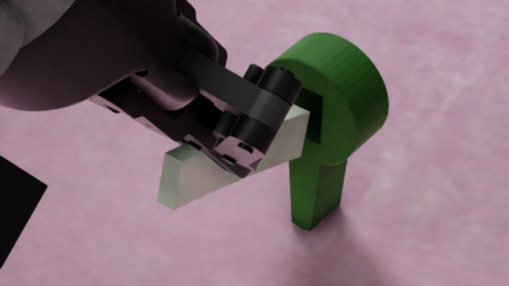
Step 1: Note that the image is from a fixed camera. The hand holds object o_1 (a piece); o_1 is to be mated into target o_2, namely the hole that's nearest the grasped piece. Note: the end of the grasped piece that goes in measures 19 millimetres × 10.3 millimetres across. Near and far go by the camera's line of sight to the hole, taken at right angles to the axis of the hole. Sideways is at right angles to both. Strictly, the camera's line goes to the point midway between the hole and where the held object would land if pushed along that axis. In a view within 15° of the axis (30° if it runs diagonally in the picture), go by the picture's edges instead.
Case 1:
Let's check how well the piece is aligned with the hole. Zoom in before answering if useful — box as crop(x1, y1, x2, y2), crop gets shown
crop(120, 6, 400, 286)
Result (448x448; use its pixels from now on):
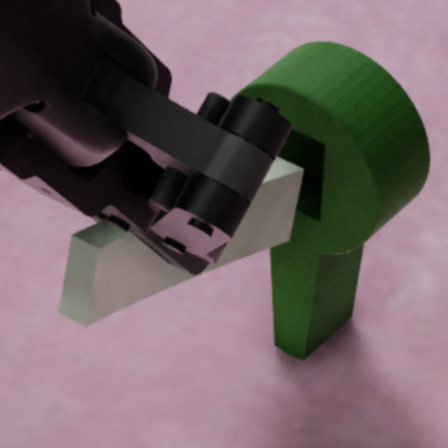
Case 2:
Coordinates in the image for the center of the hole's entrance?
(296, 171)
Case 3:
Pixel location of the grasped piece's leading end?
(280, 197)
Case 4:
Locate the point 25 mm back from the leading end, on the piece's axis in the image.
(218, 223)
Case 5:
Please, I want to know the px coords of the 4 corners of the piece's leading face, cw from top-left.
(270, 153), (304, 168), (289, 241), (256, 225)
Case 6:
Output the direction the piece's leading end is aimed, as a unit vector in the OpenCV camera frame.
[0.59, -0.24, 0.77]
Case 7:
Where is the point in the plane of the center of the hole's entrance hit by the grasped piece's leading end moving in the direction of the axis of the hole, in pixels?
(301, 179)
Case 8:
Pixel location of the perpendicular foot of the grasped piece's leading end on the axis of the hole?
(275, 189)
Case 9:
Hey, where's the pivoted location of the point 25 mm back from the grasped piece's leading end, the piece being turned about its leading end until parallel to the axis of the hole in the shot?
(216, 251)
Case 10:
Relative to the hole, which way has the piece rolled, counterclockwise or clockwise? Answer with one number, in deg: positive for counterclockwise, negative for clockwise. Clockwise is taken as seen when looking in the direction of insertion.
2.2
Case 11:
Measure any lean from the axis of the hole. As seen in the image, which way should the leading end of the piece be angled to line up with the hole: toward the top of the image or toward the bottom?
top
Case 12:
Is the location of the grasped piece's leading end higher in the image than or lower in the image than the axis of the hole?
lower
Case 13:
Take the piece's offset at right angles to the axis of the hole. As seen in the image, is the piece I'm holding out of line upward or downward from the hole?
downward
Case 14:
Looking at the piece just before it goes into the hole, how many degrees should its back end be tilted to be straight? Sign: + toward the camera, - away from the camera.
-13.9°
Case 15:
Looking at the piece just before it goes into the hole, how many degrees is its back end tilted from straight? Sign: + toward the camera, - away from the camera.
+13.9°
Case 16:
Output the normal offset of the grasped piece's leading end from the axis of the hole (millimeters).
2.3
